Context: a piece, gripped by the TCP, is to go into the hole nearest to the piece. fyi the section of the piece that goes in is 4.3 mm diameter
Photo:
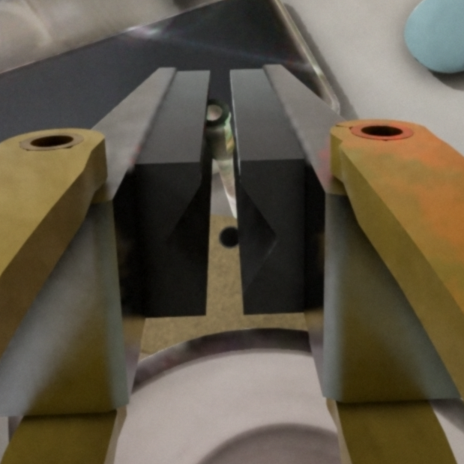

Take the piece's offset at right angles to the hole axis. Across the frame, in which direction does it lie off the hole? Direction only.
right
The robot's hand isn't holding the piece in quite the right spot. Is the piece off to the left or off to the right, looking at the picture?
It's off to the right.
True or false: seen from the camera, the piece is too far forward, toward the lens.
False
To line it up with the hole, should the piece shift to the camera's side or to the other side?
the camera's side
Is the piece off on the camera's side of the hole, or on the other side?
the other side
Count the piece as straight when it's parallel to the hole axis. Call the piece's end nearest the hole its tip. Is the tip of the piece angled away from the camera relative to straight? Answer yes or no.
no
